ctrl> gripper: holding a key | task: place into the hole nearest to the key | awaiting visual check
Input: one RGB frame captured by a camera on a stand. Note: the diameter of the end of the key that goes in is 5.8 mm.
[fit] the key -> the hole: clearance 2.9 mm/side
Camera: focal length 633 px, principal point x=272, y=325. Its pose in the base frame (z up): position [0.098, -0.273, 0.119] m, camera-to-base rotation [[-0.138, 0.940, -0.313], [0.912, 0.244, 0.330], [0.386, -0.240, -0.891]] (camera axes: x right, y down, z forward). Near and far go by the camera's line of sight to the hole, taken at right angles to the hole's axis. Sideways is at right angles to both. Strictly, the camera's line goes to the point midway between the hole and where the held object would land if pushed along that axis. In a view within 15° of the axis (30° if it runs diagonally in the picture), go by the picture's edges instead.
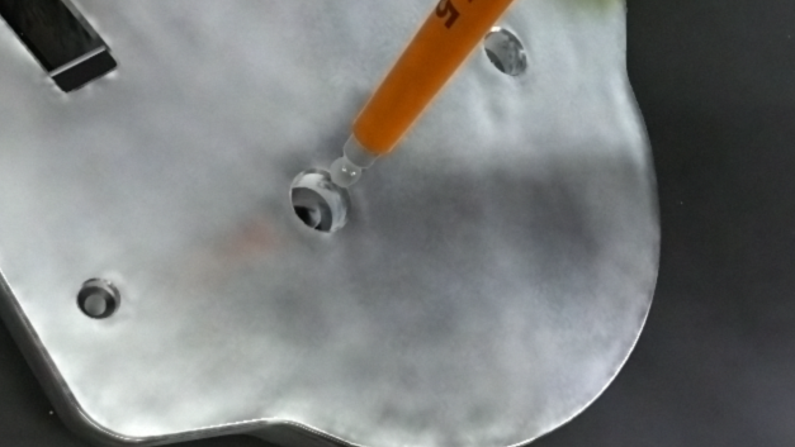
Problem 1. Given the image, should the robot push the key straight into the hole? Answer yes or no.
No. Tilt the key's tail end 7.5 degrees down in the image and 8.9 degrees closer to the camera, pivoting on its leading end. Then guide it straight in.
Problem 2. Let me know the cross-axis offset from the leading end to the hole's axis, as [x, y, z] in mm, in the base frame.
[0.7, 0.2, 0.0]
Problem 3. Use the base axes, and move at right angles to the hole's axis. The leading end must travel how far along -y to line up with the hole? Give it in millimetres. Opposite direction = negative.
-0.2
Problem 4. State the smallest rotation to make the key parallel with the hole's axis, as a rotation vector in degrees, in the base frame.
[-1, 12, 0]
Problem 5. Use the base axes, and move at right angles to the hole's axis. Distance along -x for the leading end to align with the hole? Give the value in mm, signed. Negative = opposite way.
-0.7
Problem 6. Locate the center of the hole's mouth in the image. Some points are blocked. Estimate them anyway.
x=320, y=200
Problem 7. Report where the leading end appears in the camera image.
x=339, y=178
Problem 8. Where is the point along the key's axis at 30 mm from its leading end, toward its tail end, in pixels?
x=440, y=47
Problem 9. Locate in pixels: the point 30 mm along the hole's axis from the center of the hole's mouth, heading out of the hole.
x=412, y=116
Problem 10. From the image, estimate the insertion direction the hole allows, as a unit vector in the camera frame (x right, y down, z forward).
[-0.39, 0.24, 0.89]
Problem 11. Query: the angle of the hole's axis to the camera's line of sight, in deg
37.3 degrees
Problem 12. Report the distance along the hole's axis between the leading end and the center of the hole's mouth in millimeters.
7.8 mm
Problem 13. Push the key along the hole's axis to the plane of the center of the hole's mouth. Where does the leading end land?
x=320, y=196
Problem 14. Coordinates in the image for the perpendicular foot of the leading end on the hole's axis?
x=340, y=182
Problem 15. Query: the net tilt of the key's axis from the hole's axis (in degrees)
11.6 degrees
